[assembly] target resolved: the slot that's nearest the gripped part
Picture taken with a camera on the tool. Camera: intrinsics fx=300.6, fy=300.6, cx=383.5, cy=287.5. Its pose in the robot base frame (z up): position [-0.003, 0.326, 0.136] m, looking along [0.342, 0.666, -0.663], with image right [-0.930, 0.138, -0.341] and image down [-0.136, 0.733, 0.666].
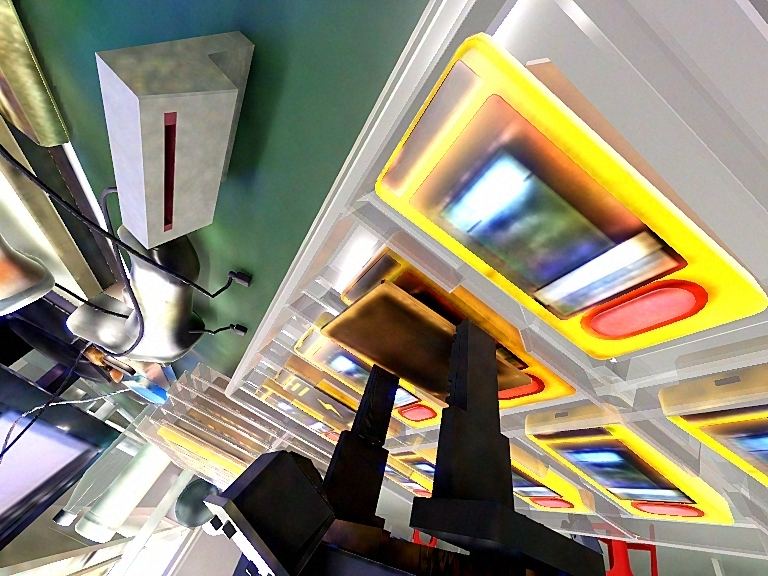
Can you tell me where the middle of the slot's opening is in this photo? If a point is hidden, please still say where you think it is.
[169, 183]
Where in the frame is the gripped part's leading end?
[346, 309]
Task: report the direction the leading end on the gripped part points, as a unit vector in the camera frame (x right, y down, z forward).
[-0.78, -0.52, -0.33]
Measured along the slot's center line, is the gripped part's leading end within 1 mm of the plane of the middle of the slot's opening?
no
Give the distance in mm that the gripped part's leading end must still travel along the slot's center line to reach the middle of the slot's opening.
86.2 mm
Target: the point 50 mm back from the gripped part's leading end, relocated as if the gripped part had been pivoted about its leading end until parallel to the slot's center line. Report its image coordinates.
[425, 393]
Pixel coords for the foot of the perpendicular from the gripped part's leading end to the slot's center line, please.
[316, 337]
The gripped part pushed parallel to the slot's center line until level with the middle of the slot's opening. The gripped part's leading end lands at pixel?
[202, 155]
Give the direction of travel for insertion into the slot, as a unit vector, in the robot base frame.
[0.72, -0.66, -0.22]
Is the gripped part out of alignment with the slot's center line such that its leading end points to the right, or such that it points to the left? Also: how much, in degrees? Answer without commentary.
left, 16°
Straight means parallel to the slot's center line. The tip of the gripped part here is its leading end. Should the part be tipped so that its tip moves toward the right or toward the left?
Its tip should move toward the right.
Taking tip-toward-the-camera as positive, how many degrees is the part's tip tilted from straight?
14 degrees
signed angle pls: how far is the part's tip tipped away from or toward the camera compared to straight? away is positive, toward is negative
-14°
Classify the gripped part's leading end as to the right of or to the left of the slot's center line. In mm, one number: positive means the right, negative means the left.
+17.1
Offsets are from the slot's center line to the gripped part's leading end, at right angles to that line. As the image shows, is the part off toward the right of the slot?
Yes
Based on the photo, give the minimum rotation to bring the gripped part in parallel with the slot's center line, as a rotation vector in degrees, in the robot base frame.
[15, 15, 3]
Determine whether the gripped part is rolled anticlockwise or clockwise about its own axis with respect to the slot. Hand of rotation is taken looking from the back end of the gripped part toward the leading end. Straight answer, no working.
clockwise
